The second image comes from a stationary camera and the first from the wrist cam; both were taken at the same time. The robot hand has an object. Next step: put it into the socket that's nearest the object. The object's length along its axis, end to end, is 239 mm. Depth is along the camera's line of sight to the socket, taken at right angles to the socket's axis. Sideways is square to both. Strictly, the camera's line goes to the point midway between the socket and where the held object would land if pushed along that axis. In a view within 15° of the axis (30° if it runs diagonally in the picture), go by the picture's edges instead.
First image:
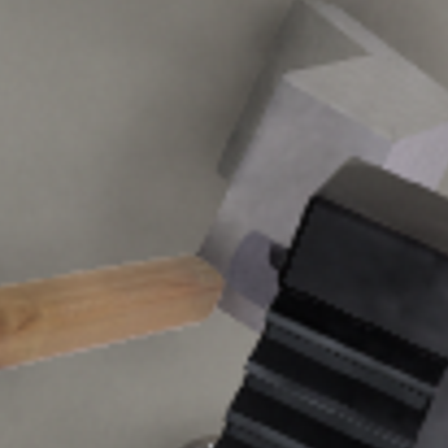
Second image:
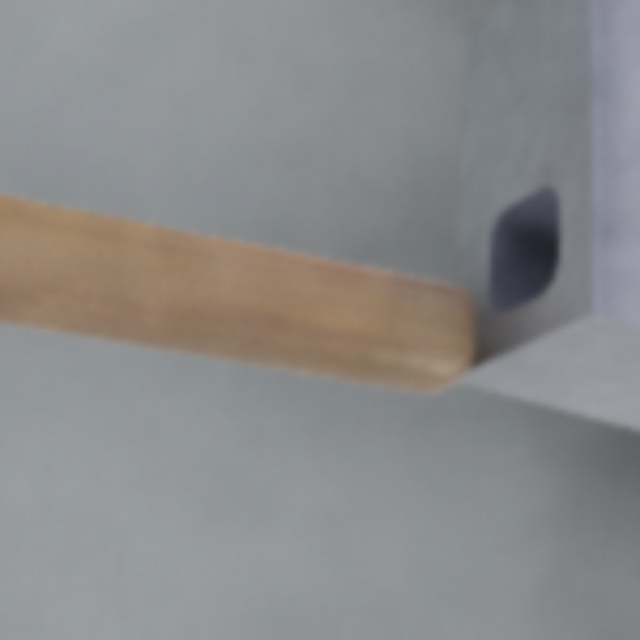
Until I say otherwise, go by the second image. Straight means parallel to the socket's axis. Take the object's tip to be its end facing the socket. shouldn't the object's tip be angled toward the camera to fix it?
no
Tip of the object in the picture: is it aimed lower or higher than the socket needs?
higher
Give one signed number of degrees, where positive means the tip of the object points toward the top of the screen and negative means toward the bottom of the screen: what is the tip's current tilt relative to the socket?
5
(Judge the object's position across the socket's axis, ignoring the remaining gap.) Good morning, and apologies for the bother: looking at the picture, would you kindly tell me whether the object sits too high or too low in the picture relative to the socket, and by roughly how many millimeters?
Too low, by 8 mm
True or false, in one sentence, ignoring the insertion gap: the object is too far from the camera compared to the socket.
True, it is too far from the camera.
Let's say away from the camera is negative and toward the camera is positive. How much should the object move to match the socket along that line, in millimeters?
+3 mm
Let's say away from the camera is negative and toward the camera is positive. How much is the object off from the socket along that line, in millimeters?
-3 mm
